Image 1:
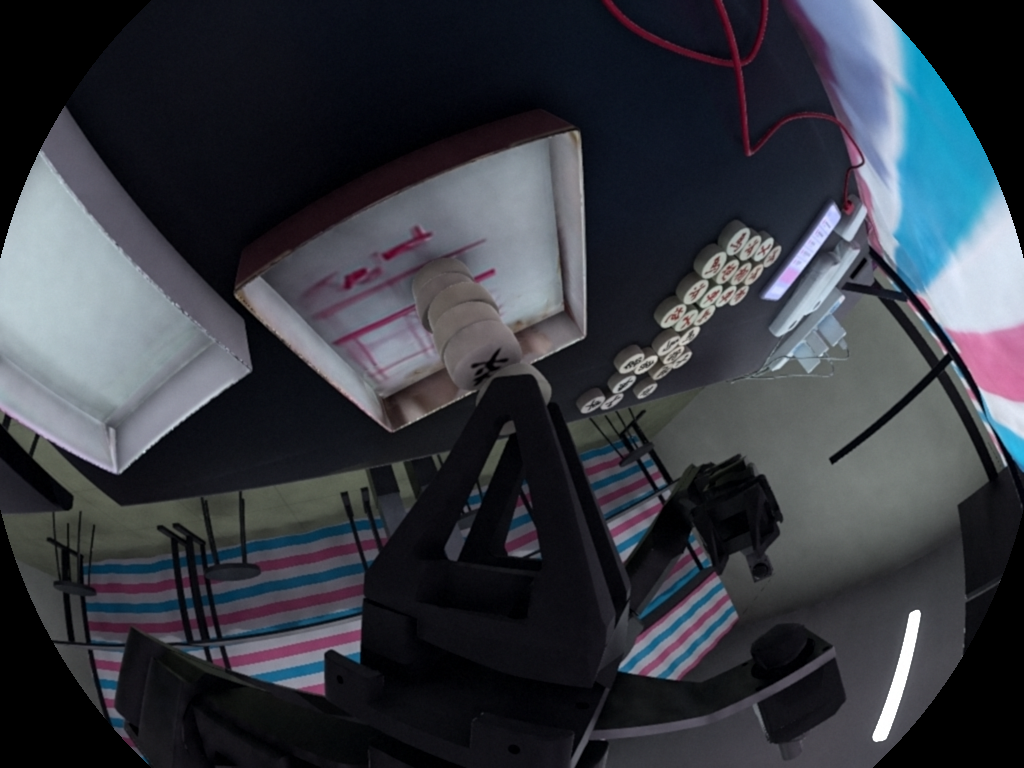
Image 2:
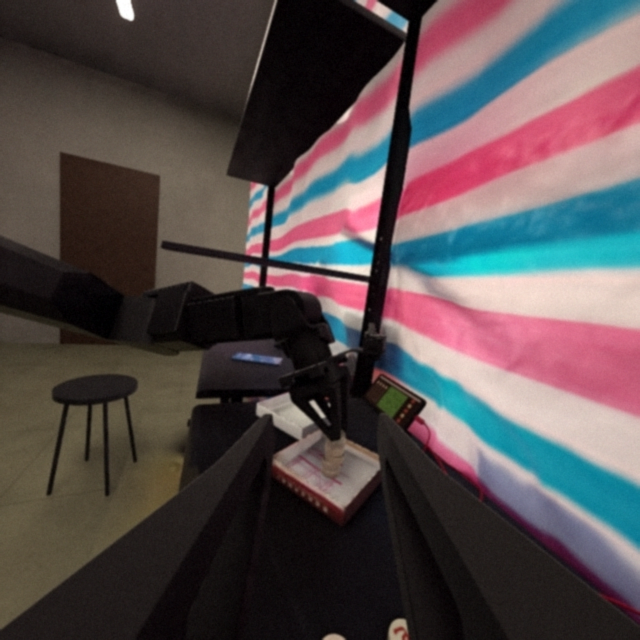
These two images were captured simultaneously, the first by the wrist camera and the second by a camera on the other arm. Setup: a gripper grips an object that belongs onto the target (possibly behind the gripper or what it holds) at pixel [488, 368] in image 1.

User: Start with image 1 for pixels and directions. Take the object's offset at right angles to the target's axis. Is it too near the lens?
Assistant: No
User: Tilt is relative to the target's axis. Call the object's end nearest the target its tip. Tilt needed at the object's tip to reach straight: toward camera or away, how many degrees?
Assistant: Toward, 5°
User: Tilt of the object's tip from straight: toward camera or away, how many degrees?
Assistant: Away, 5°
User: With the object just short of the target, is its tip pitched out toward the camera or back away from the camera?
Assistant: Back away from the camera
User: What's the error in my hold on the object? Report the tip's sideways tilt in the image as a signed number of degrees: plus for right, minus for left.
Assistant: -10°
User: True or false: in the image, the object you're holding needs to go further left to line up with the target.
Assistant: True
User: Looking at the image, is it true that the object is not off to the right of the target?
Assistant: No
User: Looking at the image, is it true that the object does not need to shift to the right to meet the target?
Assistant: Yes
